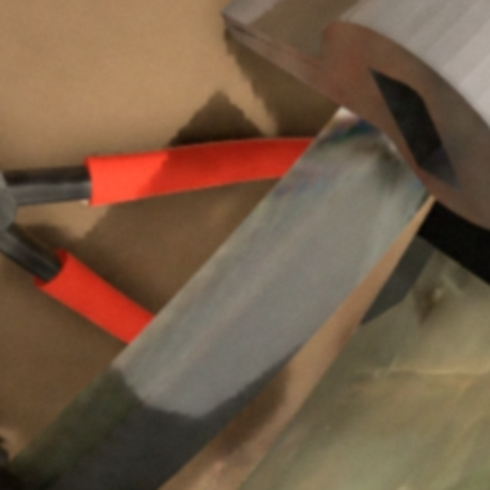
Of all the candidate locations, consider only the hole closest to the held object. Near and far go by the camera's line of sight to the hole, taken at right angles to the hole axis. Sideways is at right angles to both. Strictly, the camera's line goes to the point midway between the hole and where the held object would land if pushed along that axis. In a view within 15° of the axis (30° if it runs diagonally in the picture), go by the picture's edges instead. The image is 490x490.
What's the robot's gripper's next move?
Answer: Tilt the held object's rear end 8 deg toward the top of the picture and 5 deg nearer to the camera, pivoting on its leading end. Roll it 6 deg anticlockwise, as seen from its rear end. Move the held object 0.16 cm nearer to the camera. Then guide it straight in.
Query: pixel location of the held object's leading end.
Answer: (391, 155)
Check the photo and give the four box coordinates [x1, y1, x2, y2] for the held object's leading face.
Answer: [342, 108, 431, 194]
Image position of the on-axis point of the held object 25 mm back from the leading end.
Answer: (295, 269)
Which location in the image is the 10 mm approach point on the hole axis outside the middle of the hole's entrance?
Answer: (377, 173)
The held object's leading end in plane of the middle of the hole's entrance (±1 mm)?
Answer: no
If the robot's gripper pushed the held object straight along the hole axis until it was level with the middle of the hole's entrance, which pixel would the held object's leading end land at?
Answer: (414, 132)
